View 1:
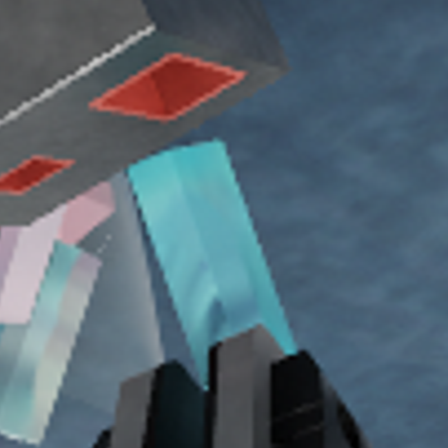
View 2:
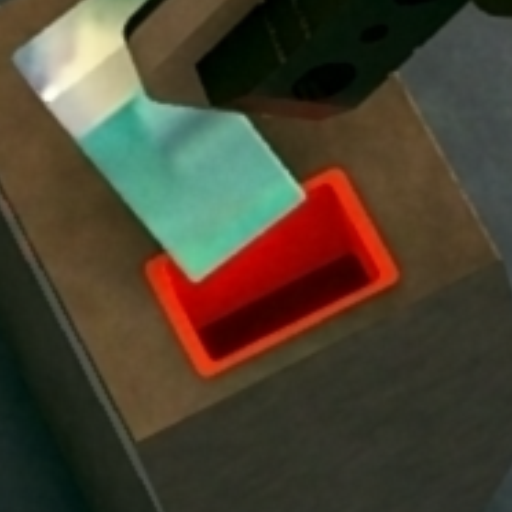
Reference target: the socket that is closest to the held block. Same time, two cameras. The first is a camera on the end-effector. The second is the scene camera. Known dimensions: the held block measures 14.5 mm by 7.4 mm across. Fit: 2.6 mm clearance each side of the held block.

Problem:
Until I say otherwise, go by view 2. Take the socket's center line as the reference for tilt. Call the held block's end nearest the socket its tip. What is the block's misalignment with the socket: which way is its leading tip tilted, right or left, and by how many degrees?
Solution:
Right, 10 degrees
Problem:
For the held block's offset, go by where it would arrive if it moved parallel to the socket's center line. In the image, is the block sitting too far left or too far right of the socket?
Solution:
Left
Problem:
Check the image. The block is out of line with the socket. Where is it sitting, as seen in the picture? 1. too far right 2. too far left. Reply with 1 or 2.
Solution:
2
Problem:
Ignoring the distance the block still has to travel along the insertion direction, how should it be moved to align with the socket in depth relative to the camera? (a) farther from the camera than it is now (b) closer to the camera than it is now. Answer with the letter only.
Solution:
b
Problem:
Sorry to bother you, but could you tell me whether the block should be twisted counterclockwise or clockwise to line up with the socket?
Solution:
Clockwise
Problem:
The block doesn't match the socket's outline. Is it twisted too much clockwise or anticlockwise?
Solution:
anticlockwise
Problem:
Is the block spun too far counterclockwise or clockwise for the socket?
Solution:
Counterclockwise
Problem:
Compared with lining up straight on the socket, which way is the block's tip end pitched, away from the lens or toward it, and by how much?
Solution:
Toward the lens, 7°
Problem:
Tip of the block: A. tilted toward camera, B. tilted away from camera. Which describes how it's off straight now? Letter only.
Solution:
A
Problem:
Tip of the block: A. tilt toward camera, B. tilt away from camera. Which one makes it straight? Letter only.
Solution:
B
